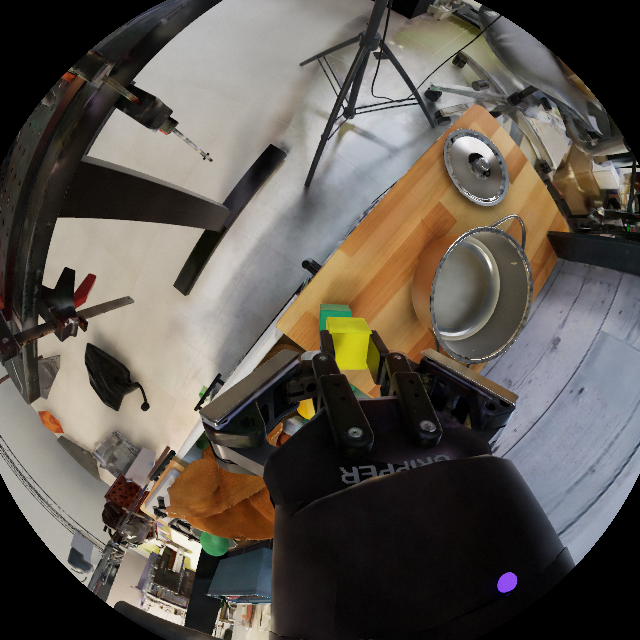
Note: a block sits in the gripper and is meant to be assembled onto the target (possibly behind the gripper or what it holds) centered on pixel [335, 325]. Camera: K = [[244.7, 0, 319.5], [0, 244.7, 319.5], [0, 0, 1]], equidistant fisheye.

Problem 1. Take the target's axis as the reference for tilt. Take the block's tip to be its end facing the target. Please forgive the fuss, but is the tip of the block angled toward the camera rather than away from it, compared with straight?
Yes

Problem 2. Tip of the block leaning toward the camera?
Yes

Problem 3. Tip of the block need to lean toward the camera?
No

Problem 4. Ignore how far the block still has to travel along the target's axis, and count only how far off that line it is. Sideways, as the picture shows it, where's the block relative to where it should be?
Too far right

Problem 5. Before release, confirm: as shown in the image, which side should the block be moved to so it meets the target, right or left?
Left

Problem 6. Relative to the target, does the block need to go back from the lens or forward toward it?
Back from the lens, 3.0 mm.

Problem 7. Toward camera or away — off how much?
3.0 mm toward the camera.

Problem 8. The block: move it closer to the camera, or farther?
Farther
